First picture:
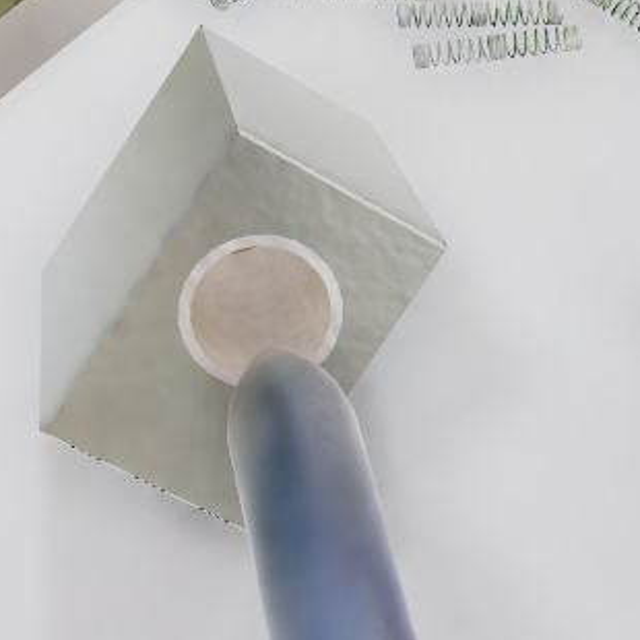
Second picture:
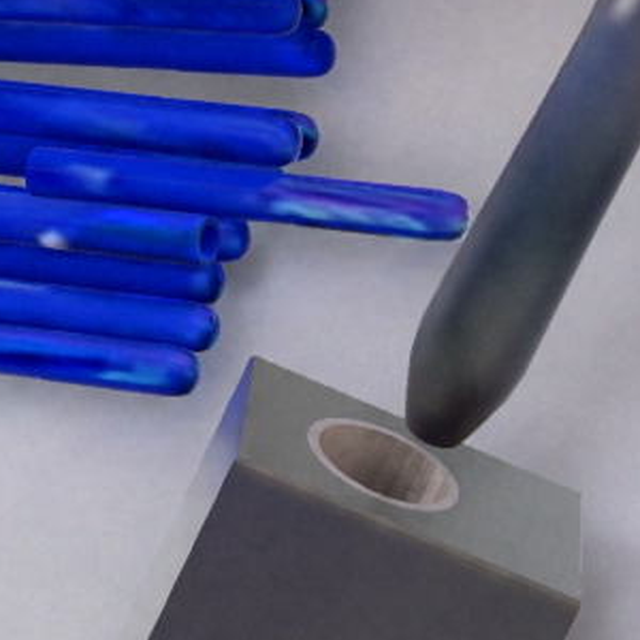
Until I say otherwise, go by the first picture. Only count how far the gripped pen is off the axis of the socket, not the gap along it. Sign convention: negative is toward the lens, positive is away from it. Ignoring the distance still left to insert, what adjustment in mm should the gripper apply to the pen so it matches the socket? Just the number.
-5.3

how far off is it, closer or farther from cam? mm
farther, 5.3 mm

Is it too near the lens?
No
